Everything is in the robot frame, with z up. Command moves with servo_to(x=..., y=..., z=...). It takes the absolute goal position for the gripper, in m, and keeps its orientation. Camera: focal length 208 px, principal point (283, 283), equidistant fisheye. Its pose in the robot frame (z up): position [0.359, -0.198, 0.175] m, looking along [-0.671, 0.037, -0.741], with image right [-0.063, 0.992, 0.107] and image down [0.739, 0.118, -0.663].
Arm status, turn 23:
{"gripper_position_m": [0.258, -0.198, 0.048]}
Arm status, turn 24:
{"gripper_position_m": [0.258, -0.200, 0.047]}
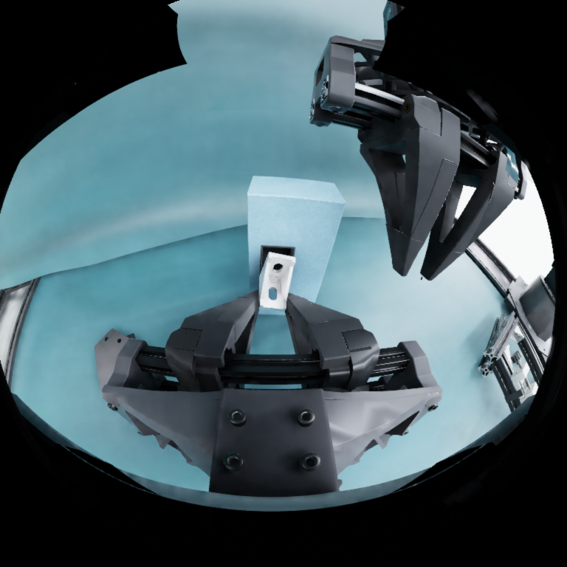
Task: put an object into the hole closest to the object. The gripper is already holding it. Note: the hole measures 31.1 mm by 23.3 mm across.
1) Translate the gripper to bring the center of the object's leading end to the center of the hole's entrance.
servo_to(x=0.252, y=-0.200, z=0.044)
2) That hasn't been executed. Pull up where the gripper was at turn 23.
[0.258, -0.198, 0.048]
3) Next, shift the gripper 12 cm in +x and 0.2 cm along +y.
servo_to(x=0.378, y=-0.198, z=0.047)
